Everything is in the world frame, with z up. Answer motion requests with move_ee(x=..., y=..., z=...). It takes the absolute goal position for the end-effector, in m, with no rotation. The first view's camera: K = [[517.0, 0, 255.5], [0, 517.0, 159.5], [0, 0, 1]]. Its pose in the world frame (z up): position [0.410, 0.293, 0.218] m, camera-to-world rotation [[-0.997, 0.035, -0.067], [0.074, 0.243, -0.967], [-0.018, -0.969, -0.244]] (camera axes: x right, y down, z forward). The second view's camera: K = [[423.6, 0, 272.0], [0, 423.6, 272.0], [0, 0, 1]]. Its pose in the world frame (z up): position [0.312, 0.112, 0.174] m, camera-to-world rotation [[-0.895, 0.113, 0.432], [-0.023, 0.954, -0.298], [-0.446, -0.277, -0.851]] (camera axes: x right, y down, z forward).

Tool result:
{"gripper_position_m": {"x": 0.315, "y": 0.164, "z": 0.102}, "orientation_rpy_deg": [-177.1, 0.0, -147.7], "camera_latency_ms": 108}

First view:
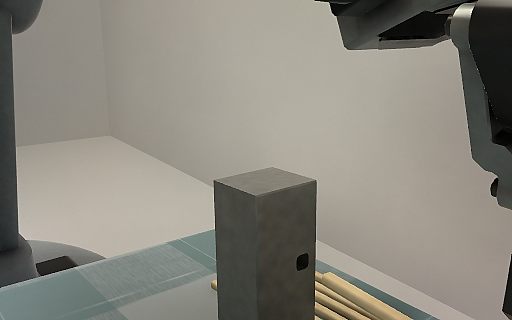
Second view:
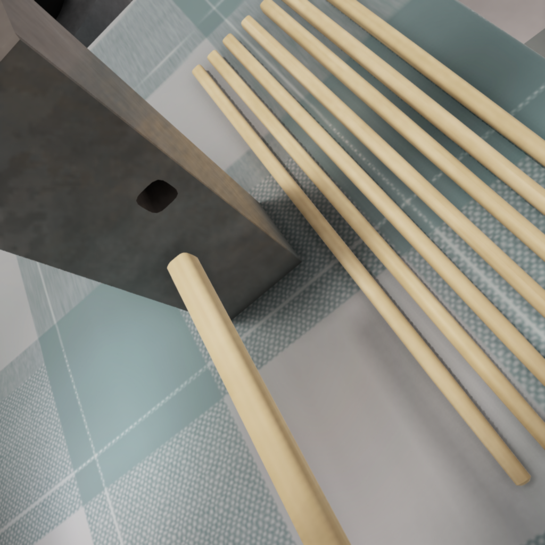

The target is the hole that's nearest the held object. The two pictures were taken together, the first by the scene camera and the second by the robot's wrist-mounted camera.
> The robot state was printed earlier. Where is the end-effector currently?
{"x": 0.315, "y": 0.164, "z": 0.102}
